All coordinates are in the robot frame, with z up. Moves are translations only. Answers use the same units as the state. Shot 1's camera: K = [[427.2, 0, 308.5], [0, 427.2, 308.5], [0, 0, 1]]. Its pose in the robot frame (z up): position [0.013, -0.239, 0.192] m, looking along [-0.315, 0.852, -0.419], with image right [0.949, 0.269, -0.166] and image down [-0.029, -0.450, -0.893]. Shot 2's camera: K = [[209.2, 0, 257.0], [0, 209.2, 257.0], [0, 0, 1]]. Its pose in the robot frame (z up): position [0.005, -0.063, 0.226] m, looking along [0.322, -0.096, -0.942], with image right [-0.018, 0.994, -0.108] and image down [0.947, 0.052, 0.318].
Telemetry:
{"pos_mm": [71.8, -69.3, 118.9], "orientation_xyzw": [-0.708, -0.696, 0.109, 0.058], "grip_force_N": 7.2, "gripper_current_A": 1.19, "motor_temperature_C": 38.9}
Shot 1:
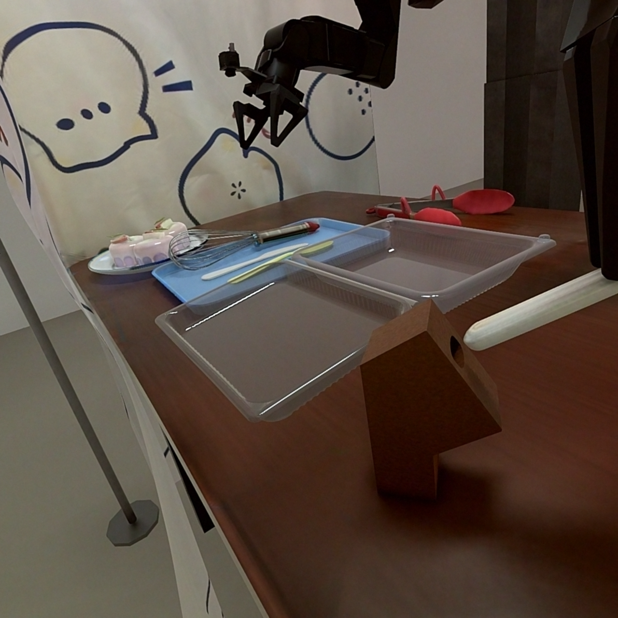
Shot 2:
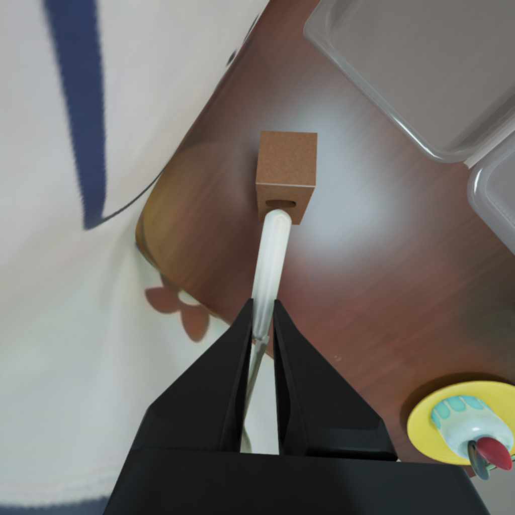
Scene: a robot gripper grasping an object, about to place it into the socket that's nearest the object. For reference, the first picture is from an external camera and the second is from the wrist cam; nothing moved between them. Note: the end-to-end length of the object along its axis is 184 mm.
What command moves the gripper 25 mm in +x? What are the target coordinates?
[96.8, -69.3, 118.9]
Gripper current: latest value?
1.19 A
